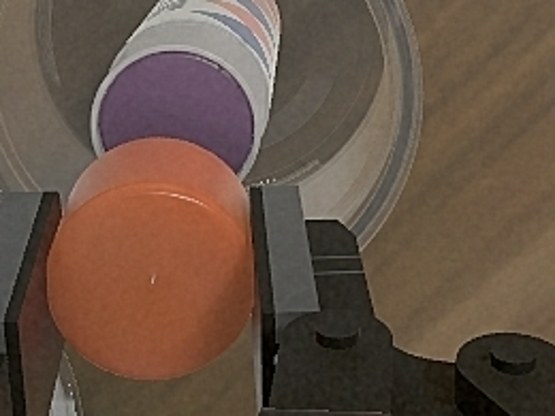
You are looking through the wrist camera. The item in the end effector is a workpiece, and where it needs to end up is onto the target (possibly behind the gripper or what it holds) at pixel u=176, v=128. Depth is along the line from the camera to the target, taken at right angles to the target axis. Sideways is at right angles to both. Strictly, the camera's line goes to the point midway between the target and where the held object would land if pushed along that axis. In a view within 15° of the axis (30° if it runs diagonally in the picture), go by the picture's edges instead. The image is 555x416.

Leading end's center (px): [159, 228]
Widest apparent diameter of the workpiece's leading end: 190 px
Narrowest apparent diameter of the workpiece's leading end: 179 px
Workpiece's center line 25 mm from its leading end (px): [151, 286]
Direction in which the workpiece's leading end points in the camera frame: [-0.10, -0.24, 0.96]
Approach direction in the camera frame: [-0.04, -0.26, 0.97]

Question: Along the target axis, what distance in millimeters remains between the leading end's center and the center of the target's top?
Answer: Unclear when looking along the axis: probably 0 to 11 mm. A side view would settle it.
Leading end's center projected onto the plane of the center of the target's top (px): [164, 215]

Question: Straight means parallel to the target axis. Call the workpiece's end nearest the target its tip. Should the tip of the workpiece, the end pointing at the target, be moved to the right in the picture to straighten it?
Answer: Yes

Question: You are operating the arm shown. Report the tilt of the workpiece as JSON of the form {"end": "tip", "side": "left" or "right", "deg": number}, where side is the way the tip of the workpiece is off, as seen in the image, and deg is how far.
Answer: {"end": "tip", "side": "left", "deg": 3}

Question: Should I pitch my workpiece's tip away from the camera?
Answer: No.

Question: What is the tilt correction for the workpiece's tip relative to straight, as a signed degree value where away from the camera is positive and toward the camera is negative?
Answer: -2°

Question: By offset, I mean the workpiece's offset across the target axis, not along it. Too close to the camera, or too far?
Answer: Too far.

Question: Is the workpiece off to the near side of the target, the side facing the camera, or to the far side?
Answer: far
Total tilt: 4°
